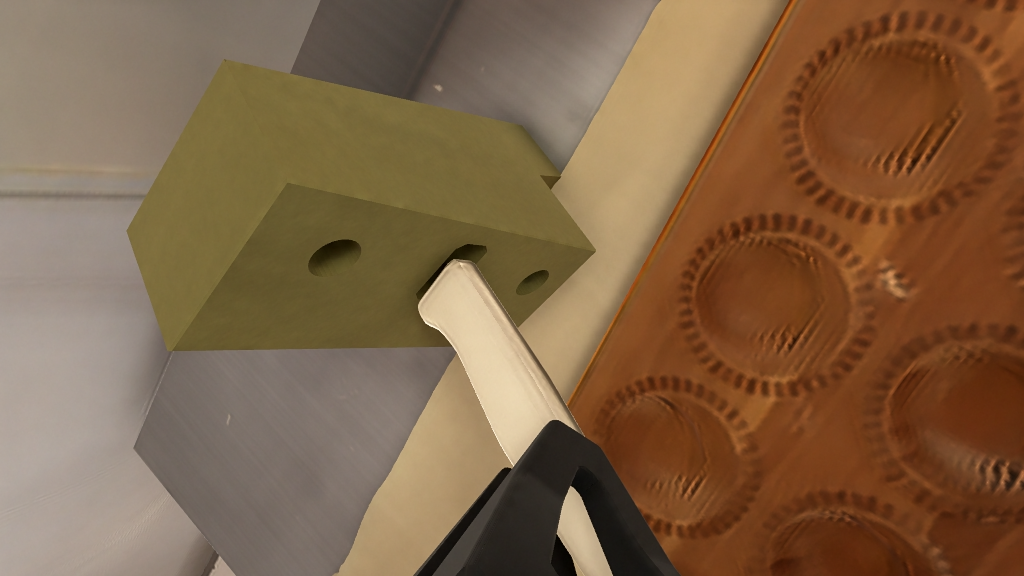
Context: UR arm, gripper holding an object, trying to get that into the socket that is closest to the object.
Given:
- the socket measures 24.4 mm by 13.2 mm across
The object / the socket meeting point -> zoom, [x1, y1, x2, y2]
[310, 140, 650, 480]
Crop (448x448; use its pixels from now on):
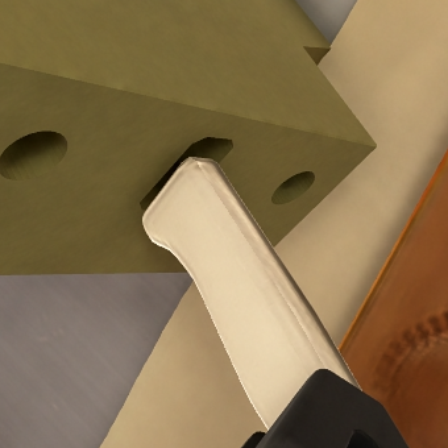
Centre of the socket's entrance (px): (186, 175)
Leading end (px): (175, 186)
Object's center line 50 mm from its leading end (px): (287, 377)
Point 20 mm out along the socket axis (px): (230, 246)
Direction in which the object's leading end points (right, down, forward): [-0.47, -0.71, 0.52]
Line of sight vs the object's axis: 55°
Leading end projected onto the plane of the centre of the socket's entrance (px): (171, 179)
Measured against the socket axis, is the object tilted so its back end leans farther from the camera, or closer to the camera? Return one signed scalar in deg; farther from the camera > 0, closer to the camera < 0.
-6
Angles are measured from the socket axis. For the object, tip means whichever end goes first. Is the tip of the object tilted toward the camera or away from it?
away
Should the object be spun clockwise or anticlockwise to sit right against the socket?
clockwise
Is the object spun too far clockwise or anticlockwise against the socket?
anticlockwise
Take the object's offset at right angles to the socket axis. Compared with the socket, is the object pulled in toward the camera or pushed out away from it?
Pulled in
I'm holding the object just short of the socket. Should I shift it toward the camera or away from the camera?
I should shift it away from the camera.
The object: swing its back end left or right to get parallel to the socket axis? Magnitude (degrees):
0°
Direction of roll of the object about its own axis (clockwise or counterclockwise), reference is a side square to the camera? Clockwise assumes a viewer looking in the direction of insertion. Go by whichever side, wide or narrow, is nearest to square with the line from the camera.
Counterclockwise
